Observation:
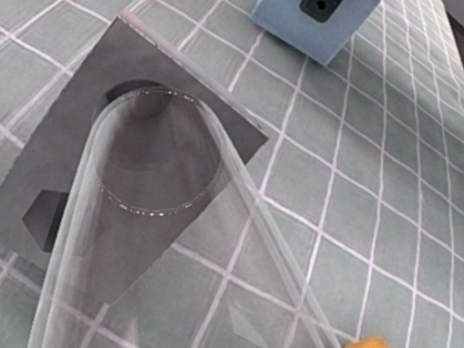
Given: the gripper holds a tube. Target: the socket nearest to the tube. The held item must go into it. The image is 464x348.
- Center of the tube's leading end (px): [157, 154]
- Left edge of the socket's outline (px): [91, 130]
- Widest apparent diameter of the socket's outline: 97 px
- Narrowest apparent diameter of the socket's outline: 92 px
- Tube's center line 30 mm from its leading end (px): [173, 311]
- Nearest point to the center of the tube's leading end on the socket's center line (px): [140, 190]
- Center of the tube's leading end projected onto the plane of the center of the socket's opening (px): [151, 101]
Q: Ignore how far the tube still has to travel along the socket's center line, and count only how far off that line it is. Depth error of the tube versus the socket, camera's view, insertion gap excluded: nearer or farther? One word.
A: nearer
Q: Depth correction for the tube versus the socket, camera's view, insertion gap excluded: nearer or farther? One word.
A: farther
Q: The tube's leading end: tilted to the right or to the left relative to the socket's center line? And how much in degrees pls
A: Right, 0.5 degrees
